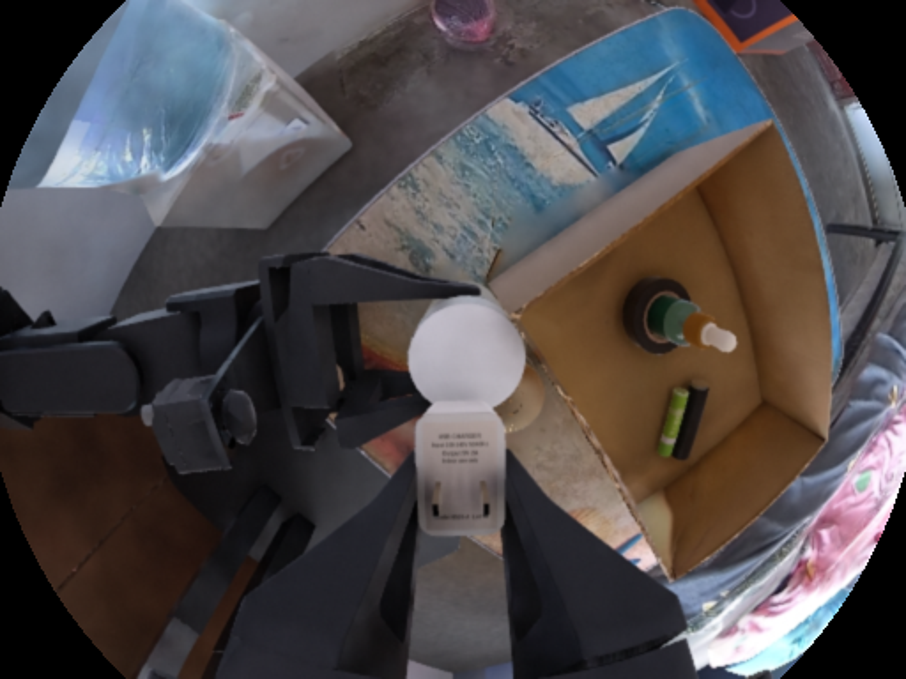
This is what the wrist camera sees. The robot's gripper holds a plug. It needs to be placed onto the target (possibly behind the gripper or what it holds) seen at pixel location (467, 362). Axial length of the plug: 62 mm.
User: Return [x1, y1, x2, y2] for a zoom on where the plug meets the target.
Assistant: [210, 210, 660, 660]
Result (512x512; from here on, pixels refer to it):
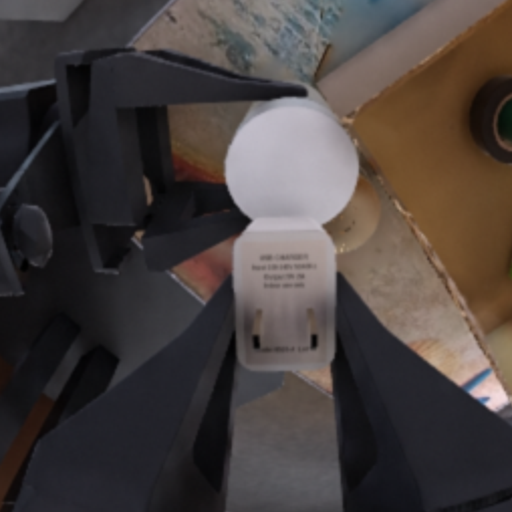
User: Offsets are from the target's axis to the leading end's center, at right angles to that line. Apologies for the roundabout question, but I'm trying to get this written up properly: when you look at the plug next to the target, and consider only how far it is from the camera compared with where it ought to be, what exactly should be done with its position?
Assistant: Move it closer to the camera
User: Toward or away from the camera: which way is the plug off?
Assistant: Away from the camera
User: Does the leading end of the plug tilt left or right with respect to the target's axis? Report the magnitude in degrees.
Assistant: Left, 1 deg
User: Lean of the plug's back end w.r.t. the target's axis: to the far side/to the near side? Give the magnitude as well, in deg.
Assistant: Near side, 22 deg
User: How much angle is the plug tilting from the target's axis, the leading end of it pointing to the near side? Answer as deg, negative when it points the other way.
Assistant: -22
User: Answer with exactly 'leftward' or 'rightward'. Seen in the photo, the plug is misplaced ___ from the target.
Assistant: leftward
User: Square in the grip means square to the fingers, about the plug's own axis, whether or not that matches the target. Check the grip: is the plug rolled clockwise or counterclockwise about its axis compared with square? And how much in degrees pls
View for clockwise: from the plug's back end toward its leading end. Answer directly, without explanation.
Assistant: Counterclockwise, 1 deg
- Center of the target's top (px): (292, 173)
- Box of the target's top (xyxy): [225, 106, 358, 232]
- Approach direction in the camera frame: [0.02, -0.27, 0.96]
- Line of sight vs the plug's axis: 12 deg
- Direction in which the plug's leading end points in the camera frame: [0.02, 0.11, 0.99]
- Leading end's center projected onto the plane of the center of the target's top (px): (284, 251)
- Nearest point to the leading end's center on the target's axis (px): (292, 184)
